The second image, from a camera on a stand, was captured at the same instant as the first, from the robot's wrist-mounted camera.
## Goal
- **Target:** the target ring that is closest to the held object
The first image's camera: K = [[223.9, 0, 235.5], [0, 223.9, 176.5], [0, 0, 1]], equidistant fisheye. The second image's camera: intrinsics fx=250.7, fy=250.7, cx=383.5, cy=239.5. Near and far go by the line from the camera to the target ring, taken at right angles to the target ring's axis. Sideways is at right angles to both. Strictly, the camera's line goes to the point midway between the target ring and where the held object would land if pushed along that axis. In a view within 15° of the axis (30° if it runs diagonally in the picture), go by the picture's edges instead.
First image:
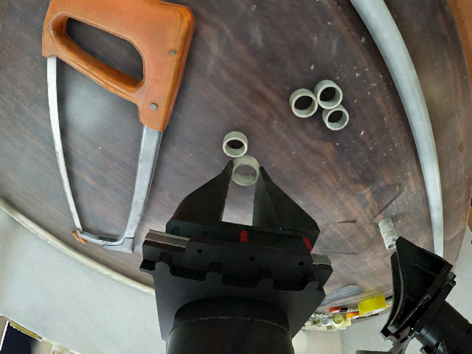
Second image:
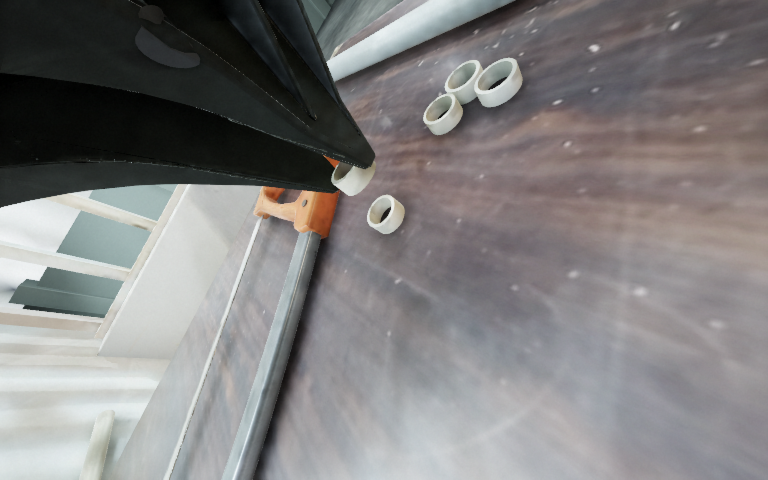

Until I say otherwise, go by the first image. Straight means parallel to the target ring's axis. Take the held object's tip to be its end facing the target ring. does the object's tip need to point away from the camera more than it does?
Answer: no
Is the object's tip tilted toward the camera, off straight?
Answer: No.
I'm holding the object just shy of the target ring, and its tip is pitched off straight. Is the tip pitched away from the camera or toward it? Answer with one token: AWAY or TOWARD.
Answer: AWAY
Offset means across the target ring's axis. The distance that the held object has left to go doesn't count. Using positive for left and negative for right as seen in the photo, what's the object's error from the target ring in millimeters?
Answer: -9 mm
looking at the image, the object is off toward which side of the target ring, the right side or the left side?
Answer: the right side
